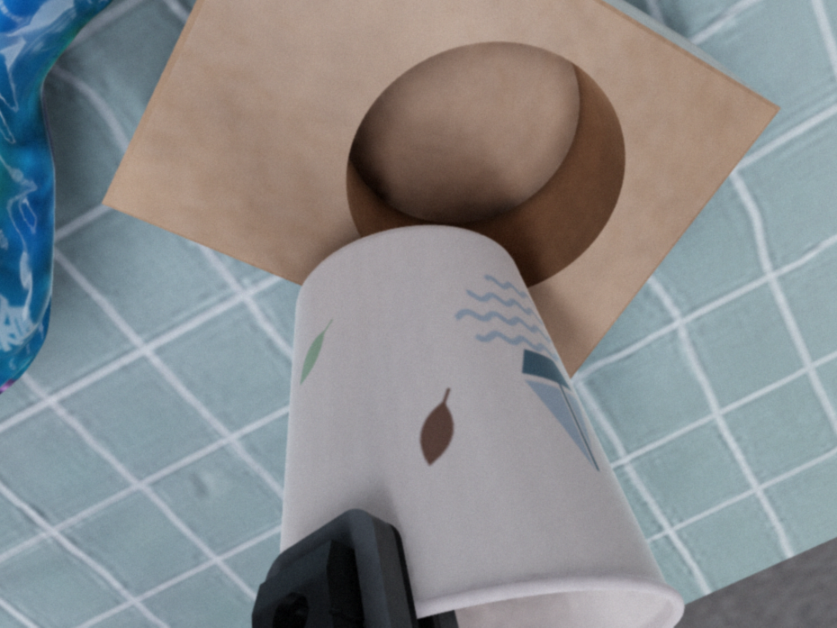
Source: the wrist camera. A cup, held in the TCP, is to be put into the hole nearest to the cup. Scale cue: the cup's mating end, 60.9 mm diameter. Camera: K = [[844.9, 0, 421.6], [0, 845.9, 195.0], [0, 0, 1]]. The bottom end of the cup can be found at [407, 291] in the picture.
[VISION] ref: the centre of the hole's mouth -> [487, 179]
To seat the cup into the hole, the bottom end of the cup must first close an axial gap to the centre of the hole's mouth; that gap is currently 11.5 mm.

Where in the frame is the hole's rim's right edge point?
[624, 140]
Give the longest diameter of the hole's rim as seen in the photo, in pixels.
284
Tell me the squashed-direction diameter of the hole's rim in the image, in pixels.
249
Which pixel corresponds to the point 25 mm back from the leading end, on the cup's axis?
[425, 387]
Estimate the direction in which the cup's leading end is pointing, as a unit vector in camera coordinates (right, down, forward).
[-0.17, -0.75, 0.65]
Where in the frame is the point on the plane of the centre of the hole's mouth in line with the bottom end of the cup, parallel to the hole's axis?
[402, 265]
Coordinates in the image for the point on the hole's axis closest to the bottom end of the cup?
[497, 201]
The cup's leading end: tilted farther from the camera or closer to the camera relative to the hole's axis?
Closer
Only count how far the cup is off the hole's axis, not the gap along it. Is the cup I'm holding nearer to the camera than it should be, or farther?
It's farther than it should be.
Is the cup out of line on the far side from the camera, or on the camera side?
On the far side from the camera, 16.5 mm.
